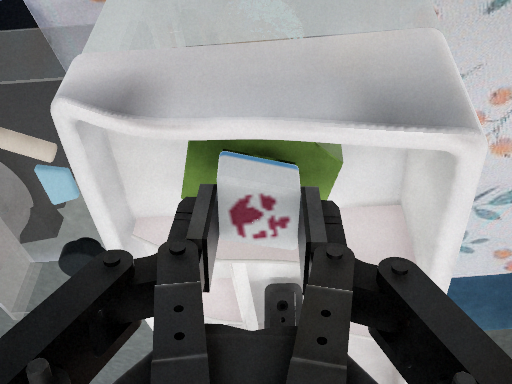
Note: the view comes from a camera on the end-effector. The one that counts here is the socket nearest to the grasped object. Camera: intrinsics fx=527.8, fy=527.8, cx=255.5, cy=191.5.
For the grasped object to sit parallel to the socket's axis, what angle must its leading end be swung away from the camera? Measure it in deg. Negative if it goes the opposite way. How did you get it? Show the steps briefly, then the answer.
Leading end at (259, 186)
10 mm back along its center line: (259, 202)
If it were straight, that would be at (258, 205)
The difference has a component of 2.7 px closer to the camera
At about 1.73 px/mm, that's 2.7 / 1.73 = 1.6 mm
Its back end leans asin(1.6 / 10) = 9° that way, so its leading end points farther from the camera
Answer: -9
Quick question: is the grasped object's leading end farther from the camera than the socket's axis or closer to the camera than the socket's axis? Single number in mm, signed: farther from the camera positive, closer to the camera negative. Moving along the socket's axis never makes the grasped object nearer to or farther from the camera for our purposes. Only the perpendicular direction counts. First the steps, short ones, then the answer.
Leading end at (259, 186), socket at (258, 182)
Gap along the axis ≈ 12.0 mm
Pushed straight in, it lands at (259, 165)
Its miss has a component of 16.8 px closer to the camera
Scale that way ≈ 1.68 px/mm
Offset = 16.8 / 1.68 = 10.0 mm
Answer: -10.0
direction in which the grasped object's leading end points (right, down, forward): [0.00, -0.62, 0.79]
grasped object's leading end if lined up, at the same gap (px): (257, 203)
